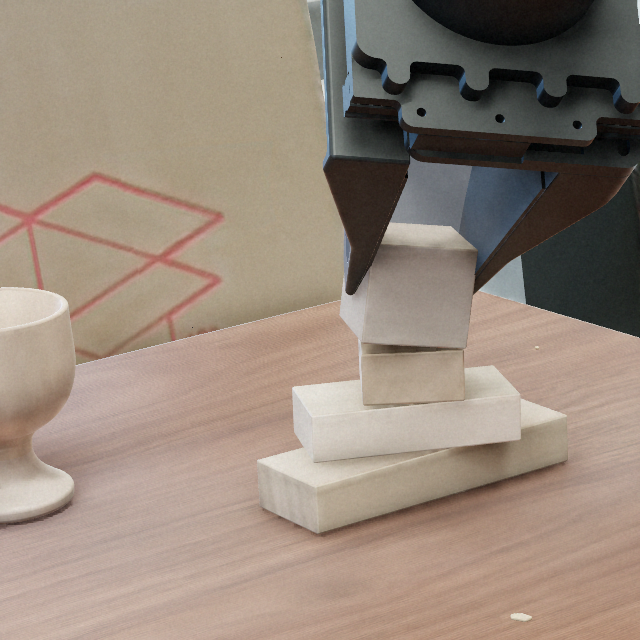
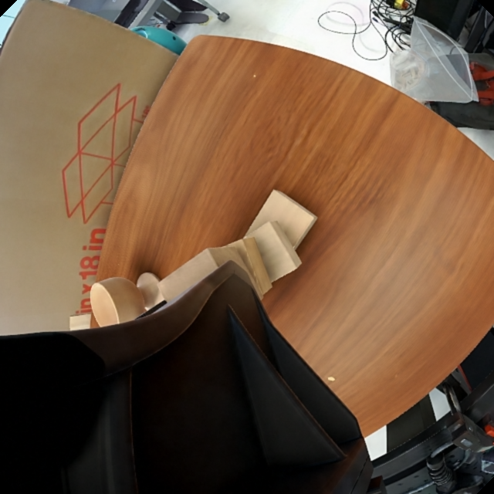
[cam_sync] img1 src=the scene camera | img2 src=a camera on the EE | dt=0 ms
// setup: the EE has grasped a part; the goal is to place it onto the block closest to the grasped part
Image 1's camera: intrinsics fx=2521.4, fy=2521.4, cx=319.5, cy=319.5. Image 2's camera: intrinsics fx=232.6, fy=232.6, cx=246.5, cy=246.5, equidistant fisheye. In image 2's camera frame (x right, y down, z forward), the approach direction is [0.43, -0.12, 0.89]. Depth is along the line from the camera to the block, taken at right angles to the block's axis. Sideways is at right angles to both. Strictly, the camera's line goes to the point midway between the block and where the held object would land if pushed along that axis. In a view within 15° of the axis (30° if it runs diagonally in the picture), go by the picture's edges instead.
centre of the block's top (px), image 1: (409, 337)
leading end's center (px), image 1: (401, 332)
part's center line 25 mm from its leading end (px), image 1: (412, 246)
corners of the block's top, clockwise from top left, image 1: (356, 325), (457, 320), (464, 349), (360, 354)
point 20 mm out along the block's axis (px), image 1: (407, 268)
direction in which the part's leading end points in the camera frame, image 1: [-0.11, 0.96, 0.25]
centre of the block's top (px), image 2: (228, 275)
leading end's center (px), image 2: (224, 285)
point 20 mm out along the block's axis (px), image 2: (205, 285)
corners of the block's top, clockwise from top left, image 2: (197, 256), (241, 238), (263, 295), (216, 307)
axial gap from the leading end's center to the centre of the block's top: 2.7 mm
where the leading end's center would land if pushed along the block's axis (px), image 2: (227, 284)
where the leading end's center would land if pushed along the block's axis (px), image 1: (402, 341)

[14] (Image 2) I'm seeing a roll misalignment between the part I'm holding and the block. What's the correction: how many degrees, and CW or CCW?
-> 11° CW

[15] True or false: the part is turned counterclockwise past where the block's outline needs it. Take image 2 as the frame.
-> True

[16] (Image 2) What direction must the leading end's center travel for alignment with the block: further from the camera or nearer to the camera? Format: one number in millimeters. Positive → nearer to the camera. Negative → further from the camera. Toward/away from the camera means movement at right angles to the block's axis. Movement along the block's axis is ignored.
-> 2.8

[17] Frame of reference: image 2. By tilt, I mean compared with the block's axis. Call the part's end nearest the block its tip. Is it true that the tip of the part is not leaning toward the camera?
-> Yes

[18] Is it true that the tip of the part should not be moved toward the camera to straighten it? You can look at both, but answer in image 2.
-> No

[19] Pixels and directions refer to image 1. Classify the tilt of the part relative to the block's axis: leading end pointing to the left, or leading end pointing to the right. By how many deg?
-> left, 9°
